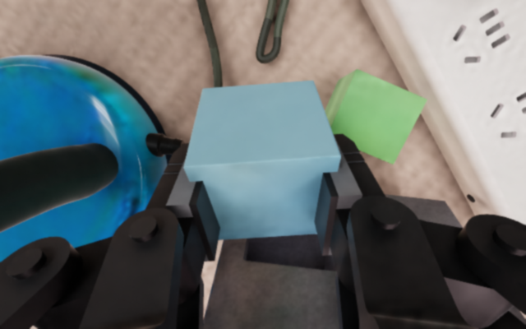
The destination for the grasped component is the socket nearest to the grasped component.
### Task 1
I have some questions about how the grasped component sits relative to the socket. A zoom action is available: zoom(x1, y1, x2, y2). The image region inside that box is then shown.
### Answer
zoom(140, 29, 440, 329)
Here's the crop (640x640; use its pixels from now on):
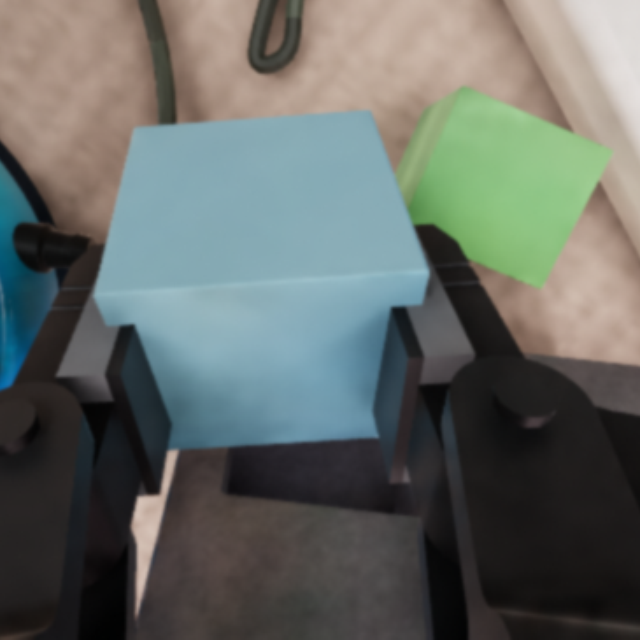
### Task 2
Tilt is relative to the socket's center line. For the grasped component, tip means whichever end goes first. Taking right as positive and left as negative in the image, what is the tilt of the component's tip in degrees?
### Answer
5°
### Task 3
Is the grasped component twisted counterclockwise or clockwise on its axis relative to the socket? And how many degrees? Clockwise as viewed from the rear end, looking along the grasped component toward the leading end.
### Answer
7 degrees counterclockwise
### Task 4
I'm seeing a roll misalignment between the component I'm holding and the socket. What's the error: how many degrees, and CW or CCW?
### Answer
7° CCW
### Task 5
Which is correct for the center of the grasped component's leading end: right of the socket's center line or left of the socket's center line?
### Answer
left
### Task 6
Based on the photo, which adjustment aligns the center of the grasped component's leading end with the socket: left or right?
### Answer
right
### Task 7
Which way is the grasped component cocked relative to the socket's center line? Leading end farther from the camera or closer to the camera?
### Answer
farther
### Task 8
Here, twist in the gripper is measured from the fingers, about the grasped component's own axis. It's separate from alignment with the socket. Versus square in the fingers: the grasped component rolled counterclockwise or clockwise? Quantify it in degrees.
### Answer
1 degree counterclockwise
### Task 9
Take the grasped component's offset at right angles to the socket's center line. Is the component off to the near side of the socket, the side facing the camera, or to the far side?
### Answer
near
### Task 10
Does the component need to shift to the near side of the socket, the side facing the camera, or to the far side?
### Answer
far
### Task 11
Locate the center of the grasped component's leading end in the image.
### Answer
(270, 353)
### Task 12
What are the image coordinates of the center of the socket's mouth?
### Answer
(324, 423)
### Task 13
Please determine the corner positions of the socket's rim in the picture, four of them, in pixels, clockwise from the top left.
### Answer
(243, 350), (405, 369), (431, 518), (220, 493)
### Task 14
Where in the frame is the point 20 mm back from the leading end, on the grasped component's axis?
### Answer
(265, 273)
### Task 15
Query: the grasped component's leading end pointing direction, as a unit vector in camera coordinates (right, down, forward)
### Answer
[0.05, 0.67, 0.74]
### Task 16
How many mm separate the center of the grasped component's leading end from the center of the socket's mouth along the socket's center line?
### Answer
21.5 mm
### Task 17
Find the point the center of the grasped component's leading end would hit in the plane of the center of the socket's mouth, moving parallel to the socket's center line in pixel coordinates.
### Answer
(261, 430)
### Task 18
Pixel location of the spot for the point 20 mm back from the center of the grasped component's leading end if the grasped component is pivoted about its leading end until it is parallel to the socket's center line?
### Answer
(281, 258)
